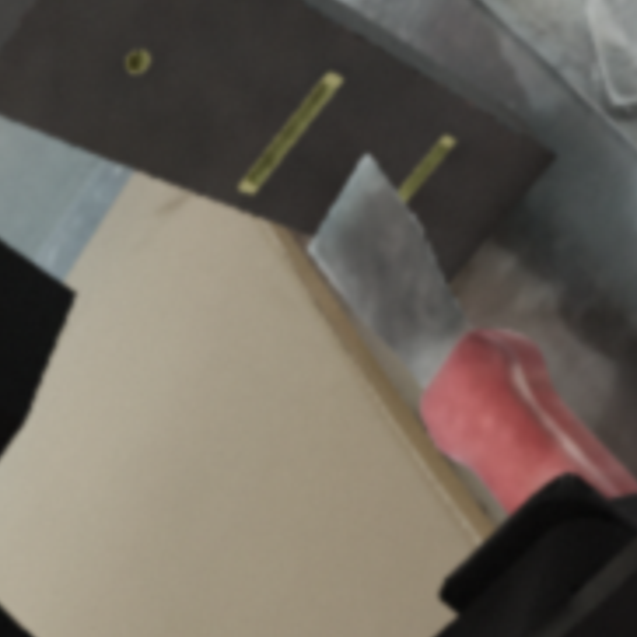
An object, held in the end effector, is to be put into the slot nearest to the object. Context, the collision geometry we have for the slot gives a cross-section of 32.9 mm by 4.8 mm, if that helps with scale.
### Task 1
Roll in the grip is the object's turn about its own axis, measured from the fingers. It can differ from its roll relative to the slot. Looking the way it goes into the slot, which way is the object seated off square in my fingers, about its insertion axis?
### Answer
Counterclockwise
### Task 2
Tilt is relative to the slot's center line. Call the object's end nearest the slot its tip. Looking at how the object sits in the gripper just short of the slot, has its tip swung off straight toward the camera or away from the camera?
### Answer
Its tip has swung 2° away from the camera.
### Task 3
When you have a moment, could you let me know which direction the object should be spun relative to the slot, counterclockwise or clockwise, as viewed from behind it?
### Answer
Clockwise
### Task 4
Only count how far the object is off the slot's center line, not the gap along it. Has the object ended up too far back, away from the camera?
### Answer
Yes
